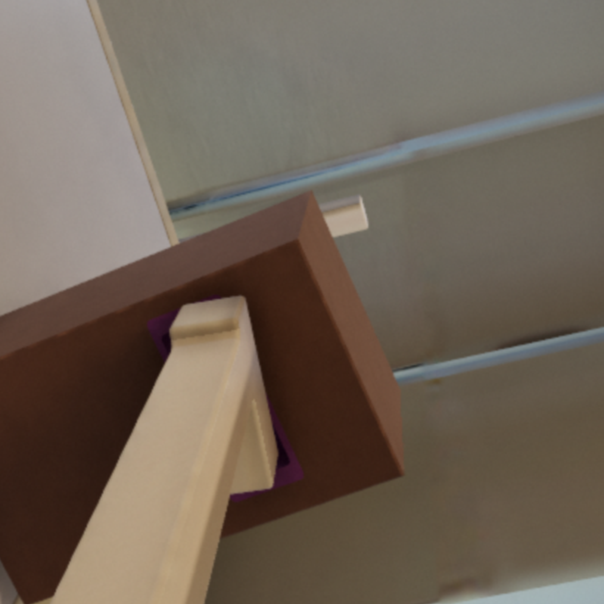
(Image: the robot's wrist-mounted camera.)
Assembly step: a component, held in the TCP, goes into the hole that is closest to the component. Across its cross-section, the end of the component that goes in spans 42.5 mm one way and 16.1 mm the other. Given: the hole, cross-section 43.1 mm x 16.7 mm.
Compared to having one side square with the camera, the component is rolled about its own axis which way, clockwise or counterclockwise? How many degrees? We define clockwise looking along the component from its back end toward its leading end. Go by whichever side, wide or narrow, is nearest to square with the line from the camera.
counterclockwise, 27°
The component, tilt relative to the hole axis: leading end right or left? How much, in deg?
left, 1°
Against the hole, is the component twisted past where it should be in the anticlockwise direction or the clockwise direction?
clockwise
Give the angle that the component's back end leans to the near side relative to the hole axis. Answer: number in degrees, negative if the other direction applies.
1
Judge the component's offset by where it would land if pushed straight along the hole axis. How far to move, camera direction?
6.6 mm away from the camera.
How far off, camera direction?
6.6 mm too close to the camera.
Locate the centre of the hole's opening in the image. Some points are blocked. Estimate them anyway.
(226, 400)
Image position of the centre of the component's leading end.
(230, 379)
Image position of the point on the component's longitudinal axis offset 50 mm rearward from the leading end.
(195, 496)
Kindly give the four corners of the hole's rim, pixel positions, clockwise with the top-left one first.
(159, 336), (220, 312), (291, 464), (231, 485)
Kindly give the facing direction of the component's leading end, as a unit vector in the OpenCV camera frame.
[0.07, -0.19, 0.98]
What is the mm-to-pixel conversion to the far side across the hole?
3.7
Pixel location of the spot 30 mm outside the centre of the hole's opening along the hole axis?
(203, 466)
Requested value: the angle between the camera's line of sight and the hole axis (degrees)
29°
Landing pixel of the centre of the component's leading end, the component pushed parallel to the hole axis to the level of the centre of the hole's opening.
(231, 376)
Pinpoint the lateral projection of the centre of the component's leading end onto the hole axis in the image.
(225, 403)
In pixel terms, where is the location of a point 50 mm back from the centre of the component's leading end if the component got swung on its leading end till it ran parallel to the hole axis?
(190, 497)
